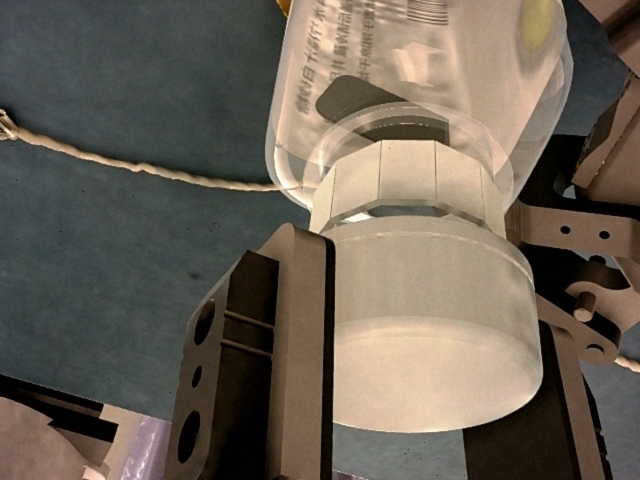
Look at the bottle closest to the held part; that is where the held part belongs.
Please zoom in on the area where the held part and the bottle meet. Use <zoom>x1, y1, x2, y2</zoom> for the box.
<zoom>220, 80, 560, 420</zoom>
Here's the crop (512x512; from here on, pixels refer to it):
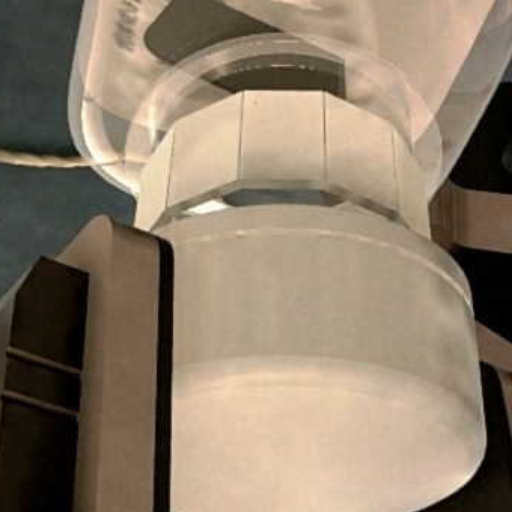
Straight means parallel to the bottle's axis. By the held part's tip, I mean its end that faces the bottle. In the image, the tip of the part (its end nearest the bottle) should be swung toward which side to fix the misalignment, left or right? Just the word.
right
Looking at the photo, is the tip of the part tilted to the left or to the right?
To the left.
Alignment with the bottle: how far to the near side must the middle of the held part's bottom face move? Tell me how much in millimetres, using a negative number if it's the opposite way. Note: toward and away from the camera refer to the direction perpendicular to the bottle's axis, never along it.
-3
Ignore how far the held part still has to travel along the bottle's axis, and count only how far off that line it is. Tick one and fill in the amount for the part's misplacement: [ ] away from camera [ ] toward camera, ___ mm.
Toward camera, 3 mm
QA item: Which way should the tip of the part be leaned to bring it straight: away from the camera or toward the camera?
The tip should be leaned 10° away from the camera.
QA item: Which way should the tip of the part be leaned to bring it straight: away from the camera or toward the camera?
The tip should be leaned 10° away from the camera.
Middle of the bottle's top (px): (279,287)
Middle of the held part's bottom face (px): (278,310)
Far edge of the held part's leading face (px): (275,392)
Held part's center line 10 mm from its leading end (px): (280,393)
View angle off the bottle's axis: 49°
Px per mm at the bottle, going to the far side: 5.7
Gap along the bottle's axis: 6 mm
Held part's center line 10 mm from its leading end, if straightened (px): (276,384)
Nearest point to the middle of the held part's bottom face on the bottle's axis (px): (278,329)
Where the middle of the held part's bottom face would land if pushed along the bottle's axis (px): (279,268)
